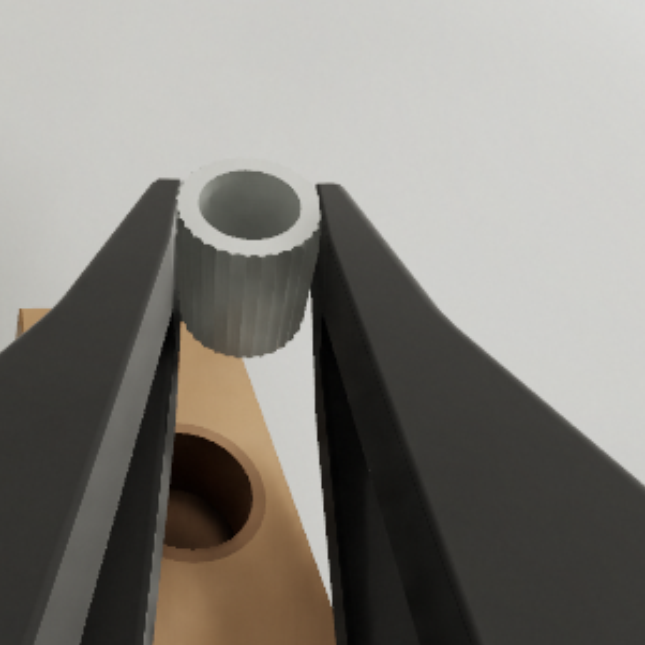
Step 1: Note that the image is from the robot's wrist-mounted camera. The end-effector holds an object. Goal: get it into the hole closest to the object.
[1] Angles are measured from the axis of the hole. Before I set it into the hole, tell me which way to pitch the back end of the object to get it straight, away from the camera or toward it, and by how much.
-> Away from the camera by 9°
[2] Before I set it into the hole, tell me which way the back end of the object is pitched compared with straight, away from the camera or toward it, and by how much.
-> Toward the camera by 9°
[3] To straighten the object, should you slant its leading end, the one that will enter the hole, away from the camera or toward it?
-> toward
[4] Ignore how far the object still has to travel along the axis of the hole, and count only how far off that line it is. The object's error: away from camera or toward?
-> Away from the camera.
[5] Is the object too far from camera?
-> Yes
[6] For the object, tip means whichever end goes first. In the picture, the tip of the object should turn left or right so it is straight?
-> left
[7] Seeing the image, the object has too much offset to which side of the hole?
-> The right
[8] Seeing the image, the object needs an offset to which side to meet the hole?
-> The left
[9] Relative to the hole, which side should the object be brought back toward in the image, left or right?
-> Left
